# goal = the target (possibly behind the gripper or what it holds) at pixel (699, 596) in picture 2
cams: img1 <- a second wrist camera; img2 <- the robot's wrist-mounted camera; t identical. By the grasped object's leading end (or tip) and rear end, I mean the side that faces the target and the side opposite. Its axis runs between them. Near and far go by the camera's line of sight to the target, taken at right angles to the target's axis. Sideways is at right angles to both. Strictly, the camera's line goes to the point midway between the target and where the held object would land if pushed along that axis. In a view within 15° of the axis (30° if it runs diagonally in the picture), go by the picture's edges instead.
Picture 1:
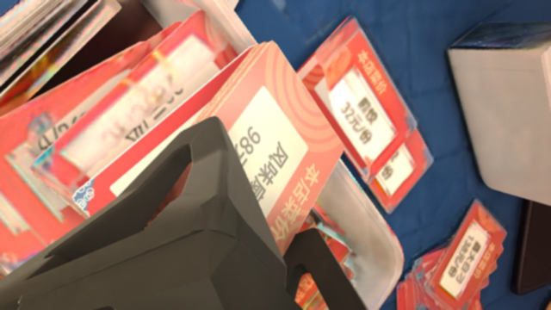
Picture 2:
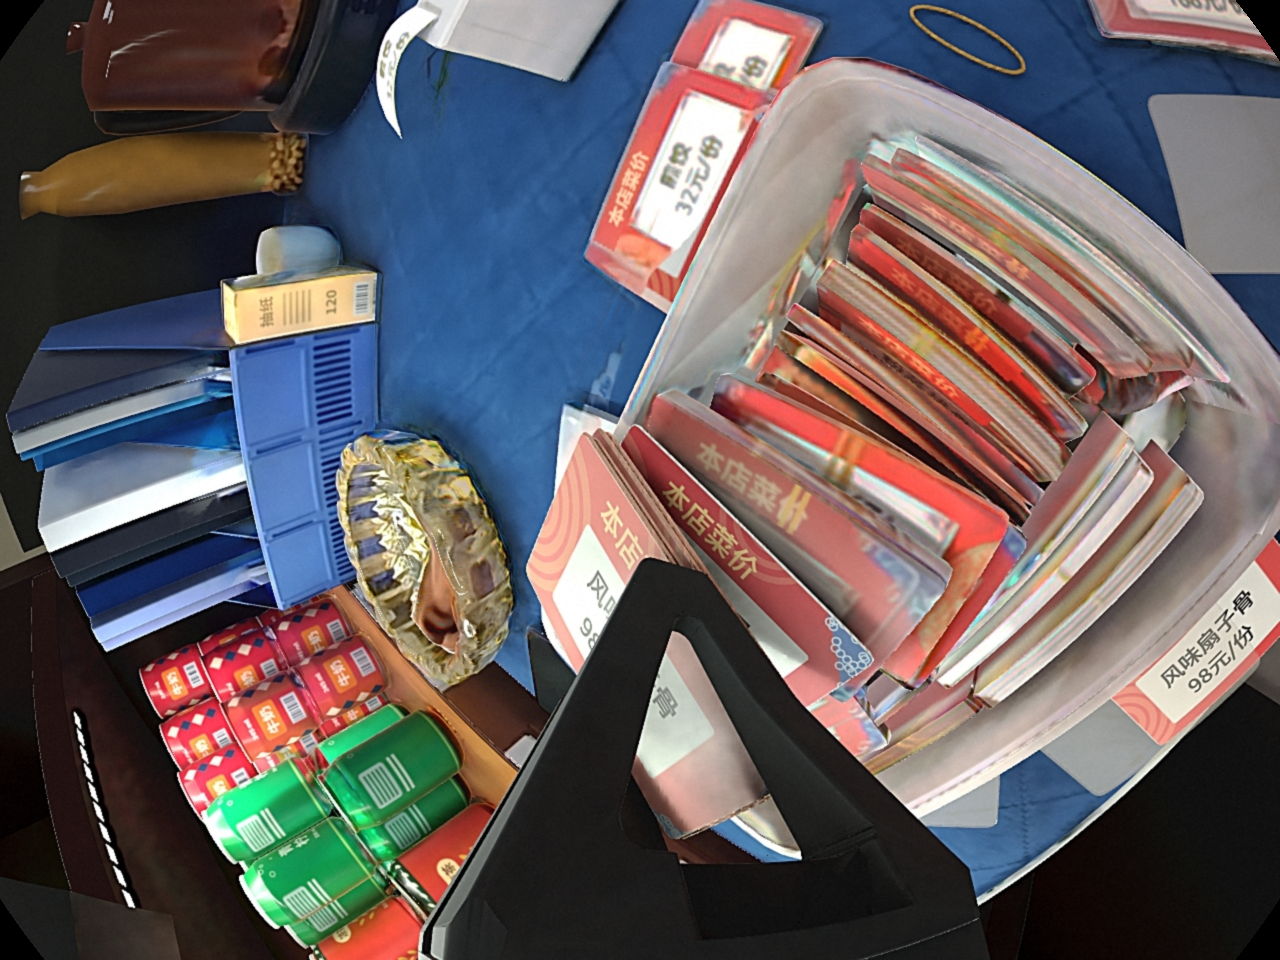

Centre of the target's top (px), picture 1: (209, 167)
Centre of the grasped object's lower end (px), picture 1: (237, 186)
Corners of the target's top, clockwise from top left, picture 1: (67, 197), (255, 40), (318, 144), (164, 292)
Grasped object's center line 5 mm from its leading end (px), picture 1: (247, 186)
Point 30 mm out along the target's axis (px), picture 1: (245, 187)
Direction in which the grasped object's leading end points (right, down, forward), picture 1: [-0.70, 0.02, 0.71]
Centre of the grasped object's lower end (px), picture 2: (652, 639)
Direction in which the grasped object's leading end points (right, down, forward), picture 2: [0.79, -0.07, 0.62]
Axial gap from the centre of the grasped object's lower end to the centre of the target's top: 24.1 mm
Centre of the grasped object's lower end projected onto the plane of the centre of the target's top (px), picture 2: (702, 596)
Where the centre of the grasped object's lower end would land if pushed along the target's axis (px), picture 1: (209, 170)

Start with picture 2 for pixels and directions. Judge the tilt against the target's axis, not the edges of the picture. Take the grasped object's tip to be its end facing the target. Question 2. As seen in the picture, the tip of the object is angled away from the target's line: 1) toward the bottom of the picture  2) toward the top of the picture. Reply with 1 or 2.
1

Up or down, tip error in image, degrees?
Down 18.2°

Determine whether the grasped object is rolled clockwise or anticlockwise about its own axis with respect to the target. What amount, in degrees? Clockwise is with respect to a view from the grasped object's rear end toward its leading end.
3.4° anticlockwise

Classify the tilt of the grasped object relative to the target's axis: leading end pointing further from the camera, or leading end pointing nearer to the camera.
Nearer

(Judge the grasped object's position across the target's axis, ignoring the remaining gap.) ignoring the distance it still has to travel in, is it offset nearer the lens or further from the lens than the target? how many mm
nearer the lens, 1.2 mm

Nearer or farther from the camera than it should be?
nearer
